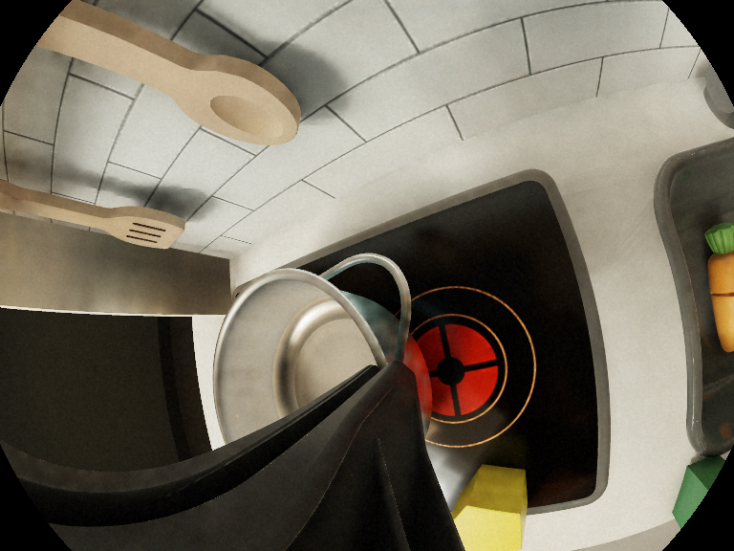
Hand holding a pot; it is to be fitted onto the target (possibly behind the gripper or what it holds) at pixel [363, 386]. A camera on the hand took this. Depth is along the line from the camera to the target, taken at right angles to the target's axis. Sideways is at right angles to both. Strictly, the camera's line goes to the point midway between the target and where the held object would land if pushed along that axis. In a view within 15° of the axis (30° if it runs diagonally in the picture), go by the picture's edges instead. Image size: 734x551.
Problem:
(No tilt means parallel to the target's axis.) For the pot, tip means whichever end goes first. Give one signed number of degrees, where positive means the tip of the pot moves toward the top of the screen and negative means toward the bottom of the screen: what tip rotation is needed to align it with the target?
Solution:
4
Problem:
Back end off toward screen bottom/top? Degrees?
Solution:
Toward screen top, 4°
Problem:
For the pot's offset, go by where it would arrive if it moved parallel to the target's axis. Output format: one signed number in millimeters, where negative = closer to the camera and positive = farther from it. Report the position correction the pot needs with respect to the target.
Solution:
-1.3
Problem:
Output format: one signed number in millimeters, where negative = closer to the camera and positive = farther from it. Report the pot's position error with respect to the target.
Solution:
1.3
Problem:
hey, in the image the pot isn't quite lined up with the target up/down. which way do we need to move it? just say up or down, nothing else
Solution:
down
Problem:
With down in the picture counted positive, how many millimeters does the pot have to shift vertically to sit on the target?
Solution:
1.9 mm
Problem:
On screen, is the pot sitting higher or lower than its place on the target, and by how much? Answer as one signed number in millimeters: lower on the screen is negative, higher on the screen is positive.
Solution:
+1.9 mm
